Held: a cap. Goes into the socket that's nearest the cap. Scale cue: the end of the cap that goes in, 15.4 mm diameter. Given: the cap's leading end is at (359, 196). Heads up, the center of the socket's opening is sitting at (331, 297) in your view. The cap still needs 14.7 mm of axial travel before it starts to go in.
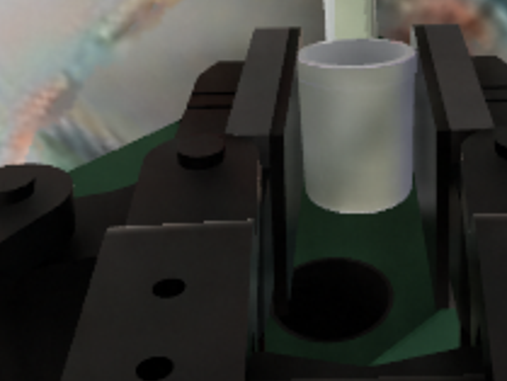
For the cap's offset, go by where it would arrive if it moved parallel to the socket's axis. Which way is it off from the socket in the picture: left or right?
Right

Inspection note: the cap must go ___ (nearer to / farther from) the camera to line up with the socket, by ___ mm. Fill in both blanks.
Nearer to, 2 mm

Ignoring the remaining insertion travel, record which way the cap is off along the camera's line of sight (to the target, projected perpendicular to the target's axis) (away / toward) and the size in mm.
Away, 2 mm

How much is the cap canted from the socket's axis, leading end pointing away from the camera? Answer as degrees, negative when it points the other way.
-13

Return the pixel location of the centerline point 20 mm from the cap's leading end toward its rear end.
(355, 52)

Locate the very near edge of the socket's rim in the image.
(332, 339)

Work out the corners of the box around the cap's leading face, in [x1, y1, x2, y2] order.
[306, 177, 411, 218]

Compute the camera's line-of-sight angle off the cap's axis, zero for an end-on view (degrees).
69 degrees

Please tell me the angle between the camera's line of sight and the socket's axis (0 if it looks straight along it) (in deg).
51 degrees

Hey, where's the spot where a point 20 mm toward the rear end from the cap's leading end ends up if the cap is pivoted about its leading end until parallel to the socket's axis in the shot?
(355, 64)

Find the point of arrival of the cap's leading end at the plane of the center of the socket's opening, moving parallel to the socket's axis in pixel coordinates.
(362, 288)
